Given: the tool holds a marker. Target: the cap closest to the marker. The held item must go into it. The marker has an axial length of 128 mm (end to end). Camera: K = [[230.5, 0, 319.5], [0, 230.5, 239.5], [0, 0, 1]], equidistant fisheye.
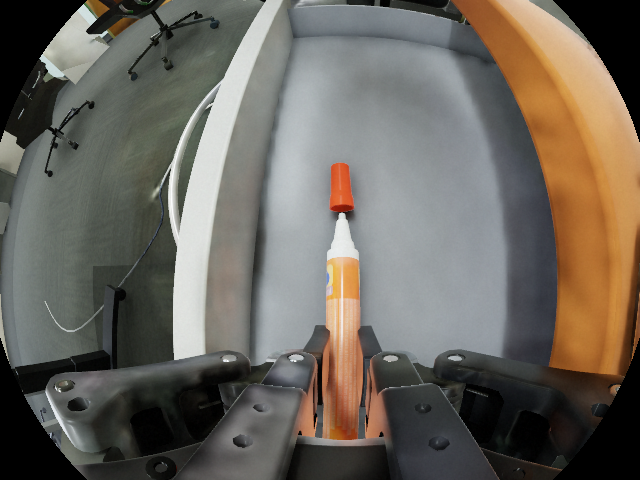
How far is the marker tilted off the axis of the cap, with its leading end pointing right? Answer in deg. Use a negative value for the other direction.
1
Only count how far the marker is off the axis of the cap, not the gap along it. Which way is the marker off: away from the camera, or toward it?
toward
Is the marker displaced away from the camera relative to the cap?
No
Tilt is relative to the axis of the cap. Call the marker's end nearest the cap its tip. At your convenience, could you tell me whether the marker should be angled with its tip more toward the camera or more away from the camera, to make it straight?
Toward
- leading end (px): (342, 213)
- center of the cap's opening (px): (341, 208)
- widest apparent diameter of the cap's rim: 22 px
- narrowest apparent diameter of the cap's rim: 7 px
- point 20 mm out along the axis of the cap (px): (343, 242)
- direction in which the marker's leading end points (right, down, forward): [0.03, -0.90, 0.44]
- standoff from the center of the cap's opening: 4.4 mm
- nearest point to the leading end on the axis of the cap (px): (342, 215)
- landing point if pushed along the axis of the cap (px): (341, 206)
